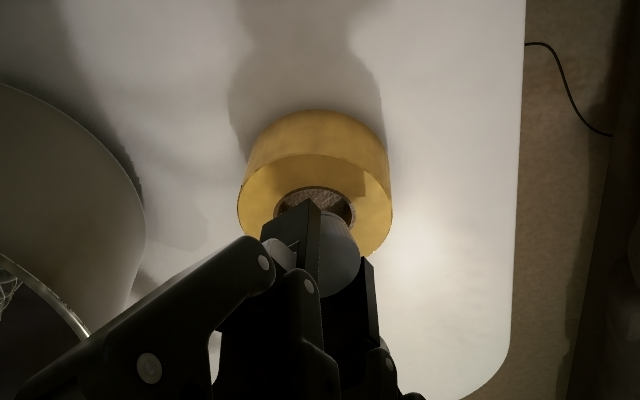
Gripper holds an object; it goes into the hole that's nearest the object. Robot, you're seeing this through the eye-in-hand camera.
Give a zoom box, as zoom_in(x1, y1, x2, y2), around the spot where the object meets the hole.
zoom_in(270, 150, 410, 290)
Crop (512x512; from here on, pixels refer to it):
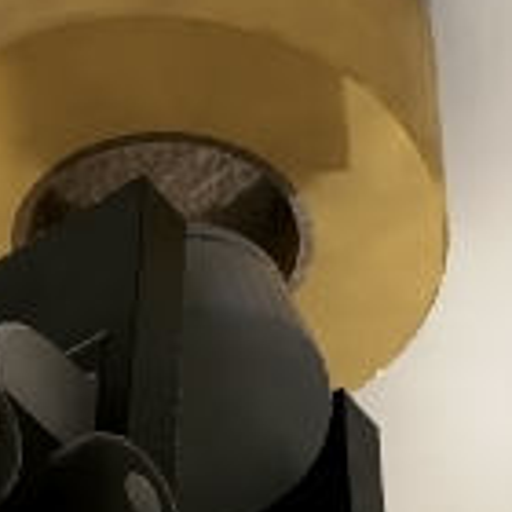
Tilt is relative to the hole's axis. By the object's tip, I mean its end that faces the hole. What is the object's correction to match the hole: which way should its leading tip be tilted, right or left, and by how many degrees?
Right, 14 degrees
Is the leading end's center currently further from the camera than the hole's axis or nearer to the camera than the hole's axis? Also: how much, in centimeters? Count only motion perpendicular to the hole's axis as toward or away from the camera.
nearer, 0.1 cm
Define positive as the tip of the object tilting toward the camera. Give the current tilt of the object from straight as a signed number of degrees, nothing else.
-13
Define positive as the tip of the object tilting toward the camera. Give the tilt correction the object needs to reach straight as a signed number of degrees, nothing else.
13
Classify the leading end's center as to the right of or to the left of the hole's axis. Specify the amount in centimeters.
0.0 cm
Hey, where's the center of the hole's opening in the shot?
(161, 246)
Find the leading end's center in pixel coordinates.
(155, 342)
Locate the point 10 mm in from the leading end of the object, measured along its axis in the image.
(174, 396)
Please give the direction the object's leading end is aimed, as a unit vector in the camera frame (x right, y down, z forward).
[-0.20, -0.45, 0.87]
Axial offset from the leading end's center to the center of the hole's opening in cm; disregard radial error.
1.6 cm
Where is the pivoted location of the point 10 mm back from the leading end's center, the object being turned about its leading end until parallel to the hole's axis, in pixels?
(148, 413)
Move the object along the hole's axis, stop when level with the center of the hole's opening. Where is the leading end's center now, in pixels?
(165, 240)
